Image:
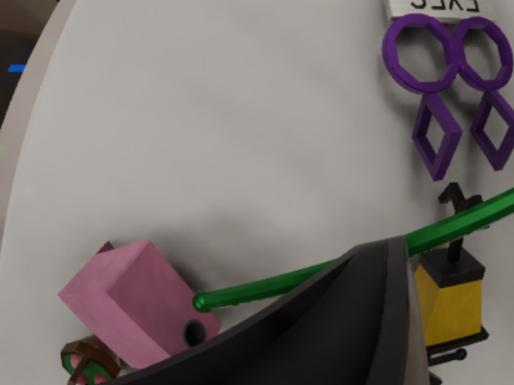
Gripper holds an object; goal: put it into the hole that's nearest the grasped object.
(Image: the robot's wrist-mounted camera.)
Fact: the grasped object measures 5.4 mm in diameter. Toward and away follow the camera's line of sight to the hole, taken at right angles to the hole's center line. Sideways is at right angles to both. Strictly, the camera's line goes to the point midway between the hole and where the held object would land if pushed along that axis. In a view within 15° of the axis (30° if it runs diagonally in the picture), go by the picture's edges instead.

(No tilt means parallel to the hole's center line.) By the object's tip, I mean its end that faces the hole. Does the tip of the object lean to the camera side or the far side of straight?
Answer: It leans to the camera side, by 4°.
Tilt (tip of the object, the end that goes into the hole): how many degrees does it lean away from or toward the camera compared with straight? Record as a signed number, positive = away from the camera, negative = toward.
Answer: -4°
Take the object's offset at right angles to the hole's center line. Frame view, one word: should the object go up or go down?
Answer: down
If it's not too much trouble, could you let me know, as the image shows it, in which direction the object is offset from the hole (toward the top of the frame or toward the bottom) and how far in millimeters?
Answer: Toward the top of the frame, 8 mm
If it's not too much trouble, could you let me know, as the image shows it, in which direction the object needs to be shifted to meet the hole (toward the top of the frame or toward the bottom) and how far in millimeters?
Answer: Toward the bottom of the frame, 8 mm
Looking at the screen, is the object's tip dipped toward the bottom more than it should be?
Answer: Yes
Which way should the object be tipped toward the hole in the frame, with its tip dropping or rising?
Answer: rising
